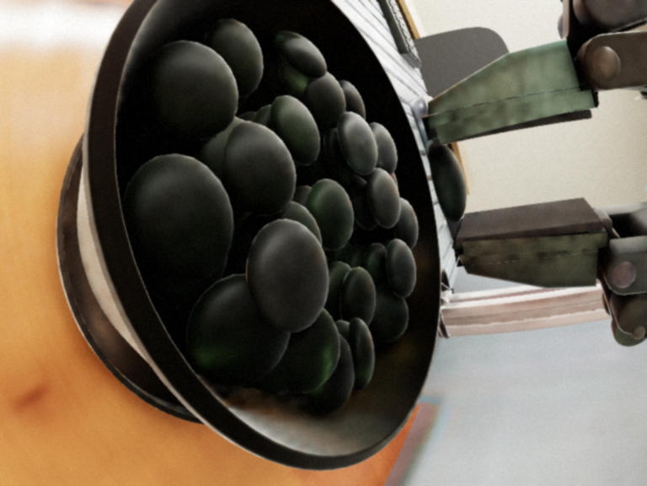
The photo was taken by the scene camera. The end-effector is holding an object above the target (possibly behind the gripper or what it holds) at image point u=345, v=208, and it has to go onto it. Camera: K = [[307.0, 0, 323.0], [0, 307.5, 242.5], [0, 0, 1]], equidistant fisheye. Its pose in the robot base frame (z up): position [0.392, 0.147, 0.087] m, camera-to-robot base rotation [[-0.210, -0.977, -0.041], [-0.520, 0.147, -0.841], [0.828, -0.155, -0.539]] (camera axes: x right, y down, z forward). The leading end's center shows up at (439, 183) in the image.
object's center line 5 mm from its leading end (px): (457, 179)
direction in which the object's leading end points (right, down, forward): [-0.83, 0.17, 0.54]
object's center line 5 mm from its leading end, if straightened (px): (457, 179)
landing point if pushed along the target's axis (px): (347, 205)

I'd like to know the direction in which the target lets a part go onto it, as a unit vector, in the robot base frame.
[0.00, 0.00, -1.00]

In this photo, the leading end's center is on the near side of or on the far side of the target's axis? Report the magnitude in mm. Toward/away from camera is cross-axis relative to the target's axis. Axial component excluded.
1.5 mm to the far side

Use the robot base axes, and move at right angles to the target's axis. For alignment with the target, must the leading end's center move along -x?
yes

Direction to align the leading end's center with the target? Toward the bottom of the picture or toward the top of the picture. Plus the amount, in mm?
0.7 mm down

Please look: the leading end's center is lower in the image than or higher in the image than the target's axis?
higher

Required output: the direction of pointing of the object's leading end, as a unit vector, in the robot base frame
[-0.01, 0.00, -1.00]

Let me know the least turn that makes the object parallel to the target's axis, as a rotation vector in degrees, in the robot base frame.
[0, -1, 0]
